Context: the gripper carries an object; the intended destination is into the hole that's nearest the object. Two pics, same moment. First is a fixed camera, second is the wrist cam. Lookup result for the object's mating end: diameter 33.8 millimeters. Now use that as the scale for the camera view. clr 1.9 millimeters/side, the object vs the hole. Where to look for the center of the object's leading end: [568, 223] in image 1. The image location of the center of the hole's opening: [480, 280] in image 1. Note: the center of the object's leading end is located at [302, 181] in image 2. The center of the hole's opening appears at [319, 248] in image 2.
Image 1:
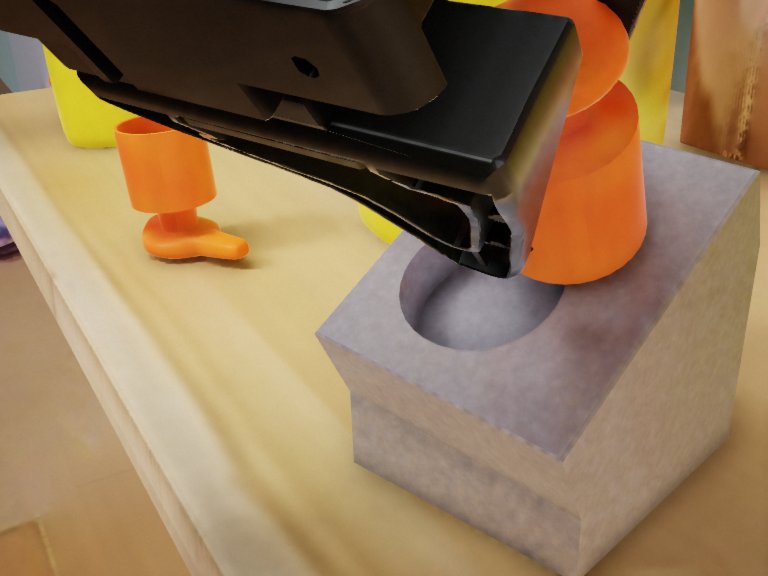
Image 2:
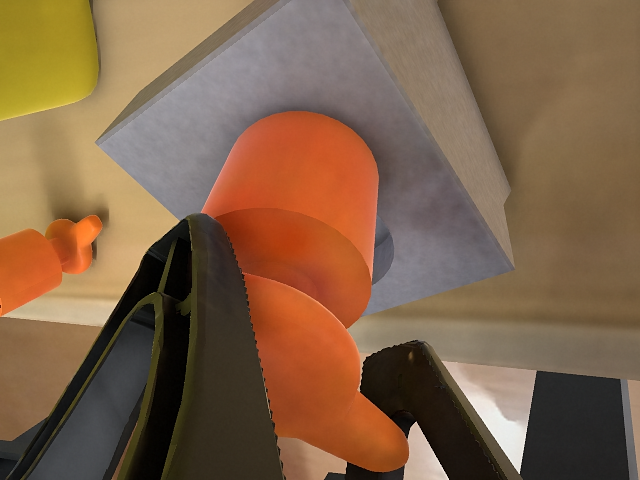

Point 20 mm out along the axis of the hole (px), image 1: [459, 220]
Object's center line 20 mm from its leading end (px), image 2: [290, 241]
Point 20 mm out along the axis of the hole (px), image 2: [306, 311]
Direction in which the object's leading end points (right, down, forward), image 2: [0.08, -0.64, 0.76]
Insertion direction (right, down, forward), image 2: [0.15, -0.69, 0.71]
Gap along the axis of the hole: 2 mm
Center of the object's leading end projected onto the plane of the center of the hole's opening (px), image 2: [304, 175]
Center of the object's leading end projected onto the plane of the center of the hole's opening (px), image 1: [570, 231]

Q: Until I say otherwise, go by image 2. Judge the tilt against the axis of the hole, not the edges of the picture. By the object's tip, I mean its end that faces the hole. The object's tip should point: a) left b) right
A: b

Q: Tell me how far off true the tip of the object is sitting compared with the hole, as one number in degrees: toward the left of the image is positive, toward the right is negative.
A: 3°

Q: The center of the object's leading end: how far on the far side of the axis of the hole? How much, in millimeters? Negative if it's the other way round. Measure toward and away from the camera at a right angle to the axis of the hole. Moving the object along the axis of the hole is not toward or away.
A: -21

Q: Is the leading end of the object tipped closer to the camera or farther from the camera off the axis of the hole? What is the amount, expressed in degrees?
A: 4 degrees farther
